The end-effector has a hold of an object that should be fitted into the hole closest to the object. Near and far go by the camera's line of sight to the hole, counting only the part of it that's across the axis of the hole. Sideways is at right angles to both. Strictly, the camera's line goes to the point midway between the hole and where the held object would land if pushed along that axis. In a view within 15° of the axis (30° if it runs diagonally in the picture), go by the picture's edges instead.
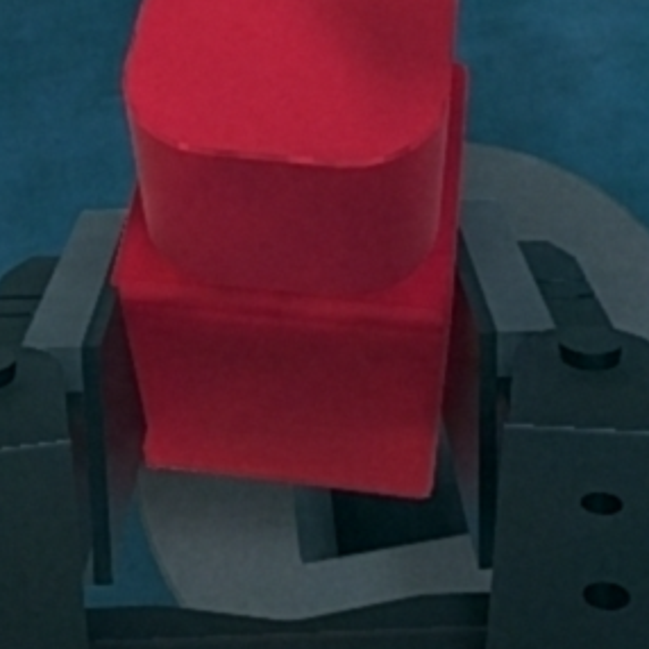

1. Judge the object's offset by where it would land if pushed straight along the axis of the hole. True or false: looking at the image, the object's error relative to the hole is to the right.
False
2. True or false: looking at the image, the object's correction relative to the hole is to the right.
True
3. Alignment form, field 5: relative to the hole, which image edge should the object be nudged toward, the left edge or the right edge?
Right edge
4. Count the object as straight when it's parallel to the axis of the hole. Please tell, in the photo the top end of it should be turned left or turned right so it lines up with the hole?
left
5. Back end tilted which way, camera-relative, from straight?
Away from the camera.
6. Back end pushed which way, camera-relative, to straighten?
Toward the camera.
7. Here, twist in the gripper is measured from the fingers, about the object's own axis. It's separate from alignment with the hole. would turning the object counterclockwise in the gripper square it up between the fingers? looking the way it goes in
yes
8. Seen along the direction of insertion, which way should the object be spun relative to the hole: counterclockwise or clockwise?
It should be spun counterclockwise.
